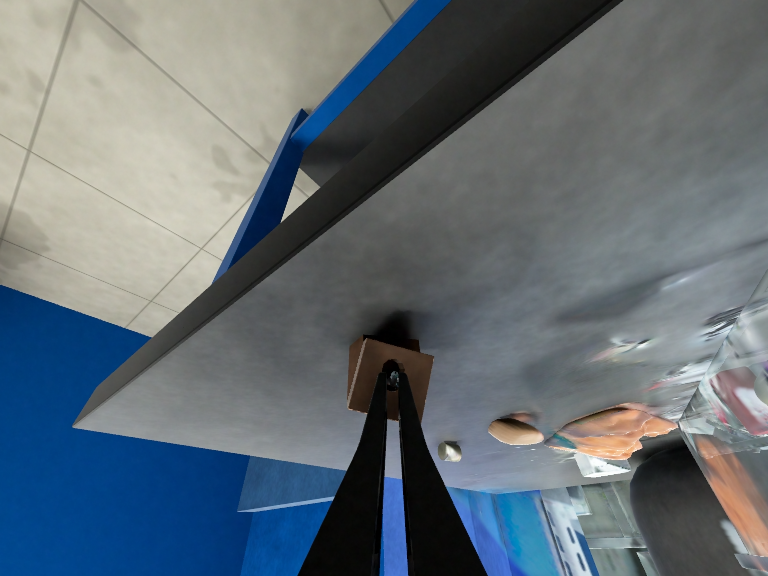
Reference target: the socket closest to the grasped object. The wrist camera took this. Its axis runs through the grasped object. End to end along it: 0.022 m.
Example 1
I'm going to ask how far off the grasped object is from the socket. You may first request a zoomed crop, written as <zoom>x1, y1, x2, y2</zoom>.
<zoom>340, 330, 440, 430</zoom>
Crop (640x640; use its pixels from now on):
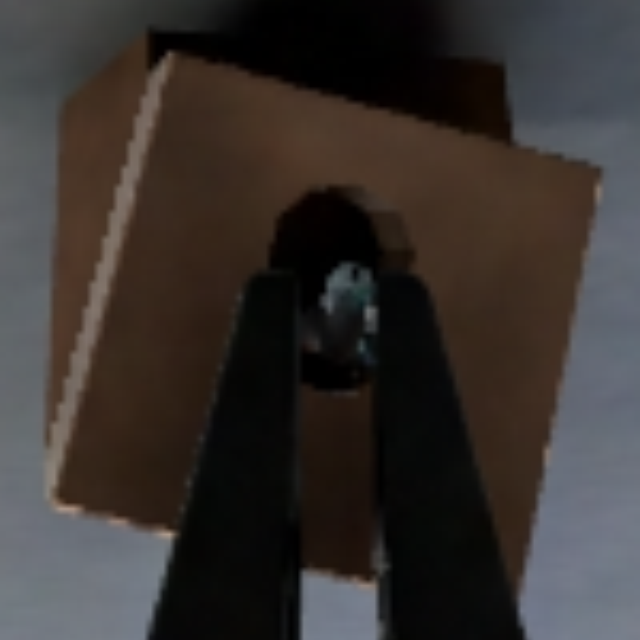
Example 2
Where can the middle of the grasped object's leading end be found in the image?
(336, 348)
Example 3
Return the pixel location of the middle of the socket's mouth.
(342, 257)
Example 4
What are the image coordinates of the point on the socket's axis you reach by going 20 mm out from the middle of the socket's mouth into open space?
(393, 261)
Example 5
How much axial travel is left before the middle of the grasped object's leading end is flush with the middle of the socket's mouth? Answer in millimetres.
Hard to tell when looking along the axis: probably 0 to 9 mm. A look from the side would help.
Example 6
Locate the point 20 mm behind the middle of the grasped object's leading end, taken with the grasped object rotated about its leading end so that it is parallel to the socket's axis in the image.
(391, 368)
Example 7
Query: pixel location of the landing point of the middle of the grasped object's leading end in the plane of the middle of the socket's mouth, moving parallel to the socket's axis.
(321, 343)
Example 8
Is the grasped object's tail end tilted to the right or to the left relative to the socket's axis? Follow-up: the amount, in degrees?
left, 7°
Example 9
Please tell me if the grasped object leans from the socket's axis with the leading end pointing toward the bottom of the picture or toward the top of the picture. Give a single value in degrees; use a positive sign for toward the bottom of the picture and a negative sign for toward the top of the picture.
13
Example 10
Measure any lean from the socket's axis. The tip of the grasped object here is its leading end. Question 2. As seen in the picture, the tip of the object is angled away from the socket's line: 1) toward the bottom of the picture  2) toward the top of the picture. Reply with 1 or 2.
1
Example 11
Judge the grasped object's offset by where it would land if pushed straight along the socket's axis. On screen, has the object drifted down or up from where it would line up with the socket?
Down
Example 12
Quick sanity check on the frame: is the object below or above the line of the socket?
Below
